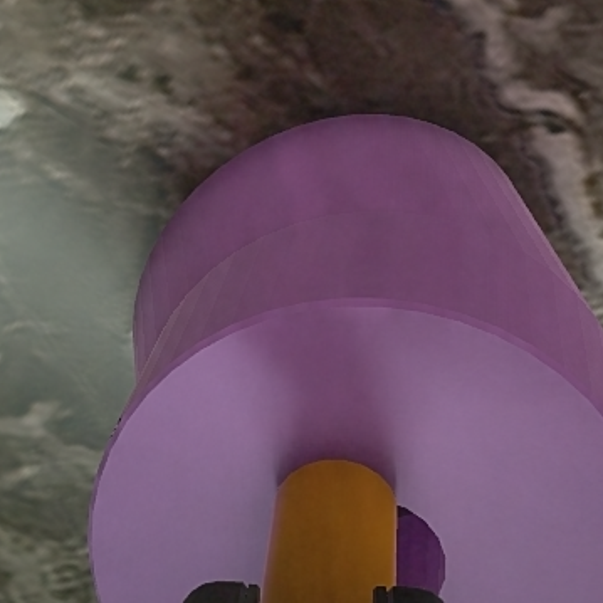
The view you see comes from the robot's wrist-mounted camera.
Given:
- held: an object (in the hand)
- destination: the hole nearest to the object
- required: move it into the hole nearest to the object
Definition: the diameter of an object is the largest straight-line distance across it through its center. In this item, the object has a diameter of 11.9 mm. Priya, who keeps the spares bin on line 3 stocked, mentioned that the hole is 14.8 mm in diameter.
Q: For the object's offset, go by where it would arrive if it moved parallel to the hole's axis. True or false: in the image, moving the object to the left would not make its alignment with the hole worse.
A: False
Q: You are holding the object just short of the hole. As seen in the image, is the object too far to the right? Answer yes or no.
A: No
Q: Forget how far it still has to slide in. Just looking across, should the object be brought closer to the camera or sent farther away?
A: farther away
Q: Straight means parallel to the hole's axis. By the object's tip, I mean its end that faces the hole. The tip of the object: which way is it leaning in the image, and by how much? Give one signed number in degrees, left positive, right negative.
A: 3°
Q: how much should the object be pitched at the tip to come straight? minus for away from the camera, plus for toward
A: -5°
